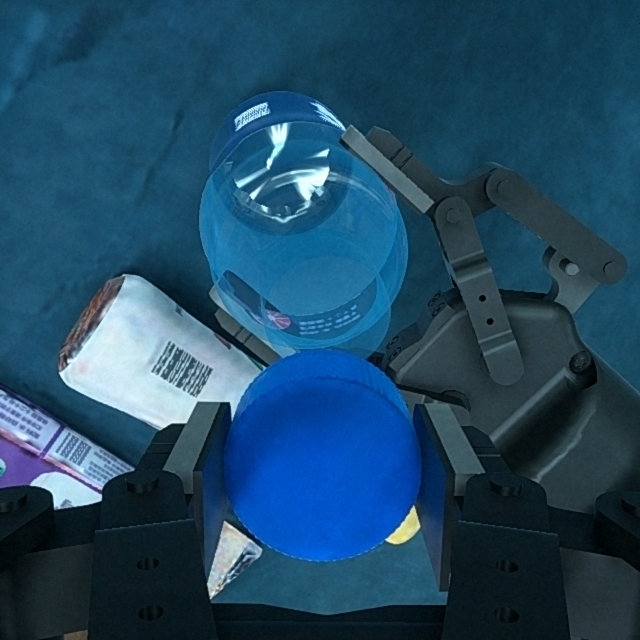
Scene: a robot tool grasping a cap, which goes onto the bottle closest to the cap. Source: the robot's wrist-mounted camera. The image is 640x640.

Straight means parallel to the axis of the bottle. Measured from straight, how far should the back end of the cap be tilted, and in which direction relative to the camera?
14°, away from the camera
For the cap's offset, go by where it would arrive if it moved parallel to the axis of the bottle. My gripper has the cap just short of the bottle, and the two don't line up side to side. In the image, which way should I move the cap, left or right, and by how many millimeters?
Right, 8 mm
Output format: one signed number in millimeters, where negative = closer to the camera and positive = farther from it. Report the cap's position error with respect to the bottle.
12
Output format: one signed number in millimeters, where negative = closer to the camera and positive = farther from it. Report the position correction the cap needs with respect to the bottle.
-12
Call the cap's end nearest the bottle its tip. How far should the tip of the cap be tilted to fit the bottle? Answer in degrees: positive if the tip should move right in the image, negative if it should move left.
-4°
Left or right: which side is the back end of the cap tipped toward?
Left
